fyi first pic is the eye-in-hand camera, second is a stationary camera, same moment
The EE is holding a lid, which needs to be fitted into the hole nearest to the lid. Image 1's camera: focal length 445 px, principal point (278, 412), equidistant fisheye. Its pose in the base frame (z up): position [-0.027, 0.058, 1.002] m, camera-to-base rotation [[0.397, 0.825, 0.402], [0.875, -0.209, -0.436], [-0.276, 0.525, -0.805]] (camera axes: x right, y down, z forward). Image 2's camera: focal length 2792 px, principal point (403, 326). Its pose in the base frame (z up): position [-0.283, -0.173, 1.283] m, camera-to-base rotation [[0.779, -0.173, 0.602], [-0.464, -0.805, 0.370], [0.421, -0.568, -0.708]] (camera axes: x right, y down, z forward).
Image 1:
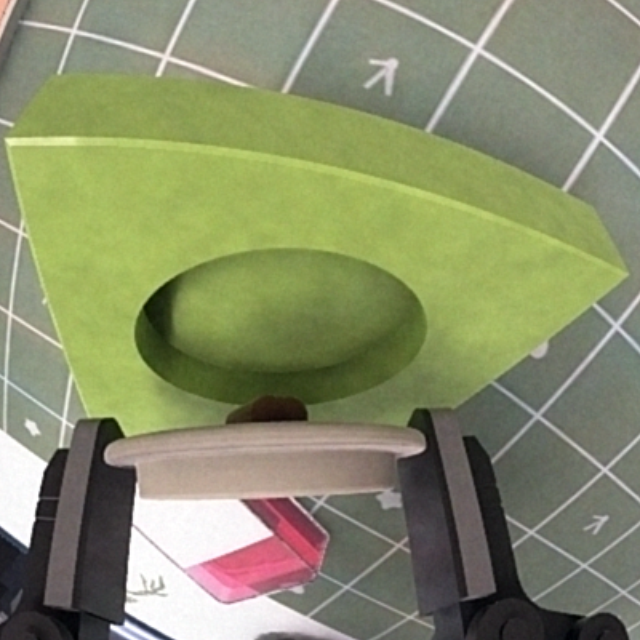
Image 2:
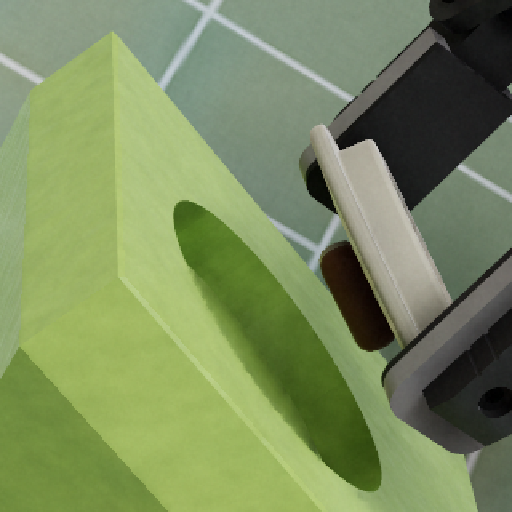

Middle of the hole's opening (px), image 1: (281, 349)
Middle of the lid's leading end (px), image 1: (263, 403)
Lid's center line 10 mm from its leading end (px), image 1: (265, 454)
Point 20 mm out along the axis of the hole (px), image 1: (284, 437)
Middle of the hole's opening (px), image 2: (279, 344)
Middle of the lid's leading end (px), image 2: (338, 305)
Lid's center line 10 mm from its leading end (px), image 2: (389, 281)
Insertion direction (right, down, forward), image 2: [-0.81, 0.55, 0.18]
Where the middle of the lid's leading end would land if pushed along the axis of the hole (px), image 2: (274, 349)
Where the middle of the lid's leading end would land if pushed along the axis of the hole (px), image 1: (262, 342)
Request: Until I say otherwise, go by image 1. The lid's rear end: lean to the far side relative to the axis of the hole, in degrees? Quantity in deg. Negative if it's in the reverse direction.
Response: 12
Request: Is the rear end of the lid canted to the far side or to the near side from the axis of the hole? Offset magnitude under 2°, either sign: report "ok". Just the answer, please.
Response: Far side
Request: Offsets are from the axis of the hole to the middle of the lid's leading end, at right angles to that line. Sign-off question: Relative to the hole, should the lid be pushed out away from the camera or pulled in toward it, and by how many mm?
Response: Out away from the camera, 3.0 mm
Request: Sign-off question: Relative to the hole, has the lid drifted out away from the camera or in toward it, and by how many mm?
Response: In toward the camera, 3.0 mm
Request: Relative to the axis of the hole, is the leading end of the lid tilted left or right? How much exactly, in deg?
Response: Left, 1°
